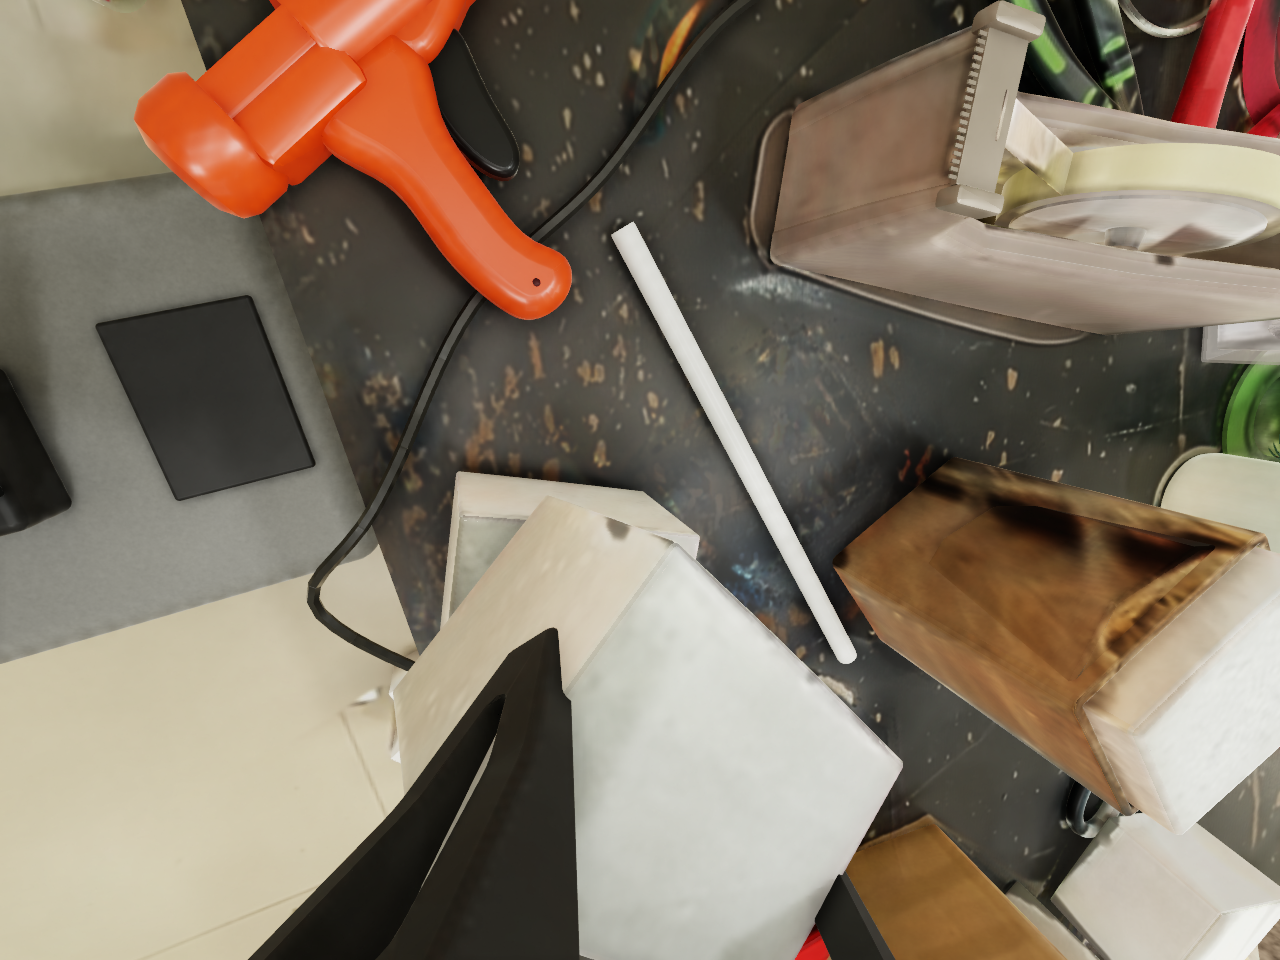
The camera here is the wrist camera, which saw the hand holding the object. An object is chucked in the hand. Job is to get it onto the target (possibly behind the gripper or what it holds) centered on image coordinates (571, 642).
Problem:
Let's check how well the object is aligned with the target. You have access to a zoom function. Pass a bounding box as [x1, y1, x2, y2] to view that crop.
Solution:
[310, 290, 950, 930]
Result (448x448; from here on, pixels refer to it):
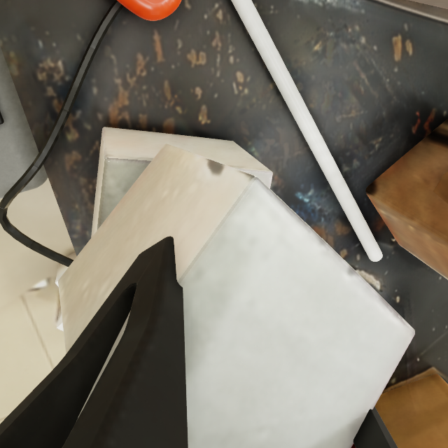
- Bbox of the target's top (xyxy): [85, 158, 274, 326]
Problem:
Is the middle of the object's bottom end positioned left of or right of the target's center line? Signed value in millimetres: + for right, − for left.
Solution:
-0.7
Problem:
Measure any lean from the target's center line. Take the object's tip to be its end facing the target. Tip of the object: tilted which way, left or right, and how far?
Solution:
10° to the left
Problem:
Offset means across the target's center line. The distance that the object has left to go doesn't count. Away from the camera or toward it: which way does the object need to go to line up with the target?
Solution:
away
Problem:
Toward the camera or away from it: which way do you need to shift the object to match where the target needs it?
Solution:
Away
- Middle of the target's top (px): (182, 246)
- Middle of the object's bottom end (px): (185, 258)
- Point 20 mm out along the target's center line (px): (191, 268)
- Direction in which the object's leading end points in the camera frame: [-0.42, -0.08, 0.90]
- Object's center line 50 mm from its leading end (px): (233, 310)
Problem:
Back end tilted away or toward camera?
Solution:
toward
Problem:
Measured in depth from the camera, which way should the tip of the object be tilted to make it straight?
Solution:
Toward the camera
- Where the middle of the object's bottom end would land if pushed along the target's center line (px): (179, 241)
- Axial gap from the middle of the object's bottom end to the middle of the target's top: 16.2 mm
